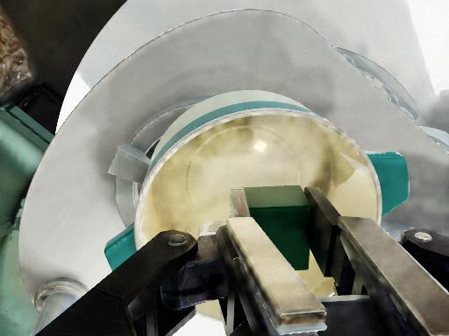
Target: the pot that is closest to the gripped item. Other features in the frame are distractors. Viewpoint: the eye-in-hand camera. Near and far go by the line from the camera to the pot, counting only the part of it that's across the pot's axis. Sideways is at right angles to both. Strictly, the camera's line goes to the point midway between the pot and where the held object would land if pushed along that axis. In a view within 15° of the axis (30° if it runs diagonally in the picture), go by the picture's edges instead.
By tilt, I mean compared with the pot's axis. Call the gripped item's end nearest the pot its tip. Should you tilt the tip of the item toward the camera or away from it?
toward

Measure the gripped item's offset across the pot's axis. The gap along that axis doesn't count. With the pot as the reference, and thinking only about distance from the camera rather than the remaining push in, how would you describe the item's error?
Closer to the camera than the target

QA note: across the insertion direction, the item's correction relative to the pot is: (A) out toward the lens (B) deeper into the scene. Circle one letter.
B

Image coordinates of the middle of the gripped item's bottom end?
(268, 216)

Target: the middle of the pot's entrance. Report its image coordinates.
(261, 231)

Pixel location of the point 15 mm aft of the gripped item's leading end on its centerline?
(273, 232)

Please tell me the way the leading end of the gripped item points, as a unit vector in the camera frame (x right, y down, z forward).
[-0.05, -0.36, 0.93]

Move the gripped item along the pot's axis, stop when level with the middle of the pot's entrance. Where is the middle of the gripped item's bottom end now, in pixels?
(267, 213)

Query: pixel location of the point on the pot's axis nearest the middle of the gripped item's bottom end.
(263, 234)

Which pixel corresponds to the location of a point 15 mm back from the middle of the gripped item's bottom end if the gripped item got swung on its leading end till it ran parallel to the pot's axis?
(275, 233)
